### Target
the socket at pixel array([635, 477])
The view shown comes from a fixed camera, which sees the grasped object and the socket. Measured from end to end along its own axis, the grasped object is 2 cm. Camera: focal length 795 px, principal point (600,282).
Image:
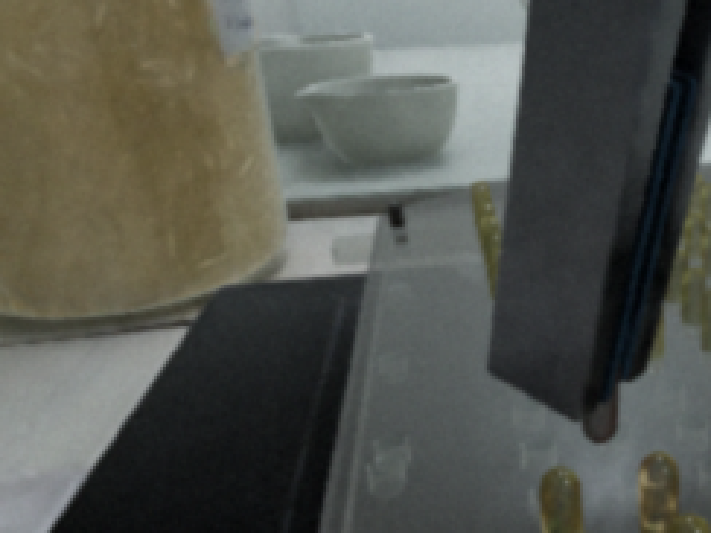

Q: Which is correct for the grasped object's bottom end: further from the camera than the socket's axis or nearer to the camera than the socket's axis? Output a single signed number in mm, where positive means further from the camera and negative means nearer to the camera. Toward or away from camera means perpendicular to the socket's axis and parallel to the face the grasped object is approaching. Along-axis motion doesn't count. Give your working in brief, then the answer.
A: Leading end at (599,440), socket at (635,477)
Gap along the axis ≈ 7.5 mm
Pushed straight in, it lands at (600,476)
Its miss has a component of 2.2 px further from the camera
Scale that way ≈ 3.34 px/mm
Offset = 2.2 / 3.34 = 0.7 mm
So: 0.7

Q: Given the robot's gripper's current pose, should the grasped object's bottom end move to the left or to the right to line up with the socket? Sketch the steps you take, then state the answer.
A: Leading end at (599,440), socket at (635,477)
Gap along the axis ≈ 7.5 mm
Pushed straight in, it lands at (600,476)
Its miss has a component of 35.0 px to the left
Scale that way ≈ 5.65 px/mm
Offset = 35.0 / 5.65 = 6.2 mm
So: right

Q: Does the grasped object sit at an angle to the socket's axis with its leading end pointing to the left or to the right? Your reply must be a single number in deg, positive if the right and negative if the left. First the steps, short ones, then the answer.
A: Leading end at (599,440)
10 mm back along its center line: (600,390)
If it were straight, that would be at (597,389)
The difference has a component of 3.5 px to the right
At about 5.9 px/mm, that's 3.5 / 5.9 = 0.6 mm
Its top leans asin(0.6 / 10) = 3° that way, so its leading end points to the left
So: -3
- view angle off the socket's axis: 55°
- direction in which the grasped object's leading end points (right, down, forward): [-0.03, 0.92, 0.39]
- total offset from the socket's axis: 6.2 mm
